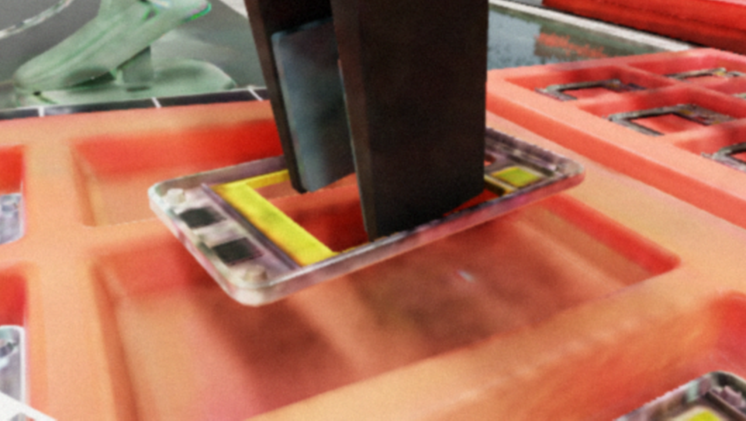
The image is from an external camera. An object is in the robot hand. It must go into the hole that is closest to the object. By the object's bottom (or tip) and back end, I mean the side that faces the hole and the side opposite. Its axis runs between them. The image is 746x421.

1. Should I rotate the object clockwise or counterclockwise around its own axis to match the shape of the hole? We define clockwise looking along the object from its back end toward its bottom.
clockwise
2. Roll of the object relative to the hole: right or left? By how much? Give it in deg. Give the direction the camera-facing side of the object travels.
right, 9.1°
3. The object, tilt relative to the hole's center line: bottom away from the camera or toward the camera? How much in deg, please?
0.0°
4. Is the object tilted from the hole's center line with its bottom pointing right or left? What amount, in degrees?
left, 0.1°
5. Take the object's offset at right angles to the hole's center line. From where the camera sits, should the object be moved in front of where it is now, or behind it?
in front
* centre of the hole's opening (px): (396, 259)
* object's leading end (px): (385, 193)
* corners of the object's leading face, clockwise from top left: (143, 205), (458, 129), (590, 184), (243, 318)
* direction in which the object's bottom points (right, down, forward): [-0.06, 0.92, 0.39]
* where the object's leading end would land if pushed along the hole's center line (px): (383, 247)
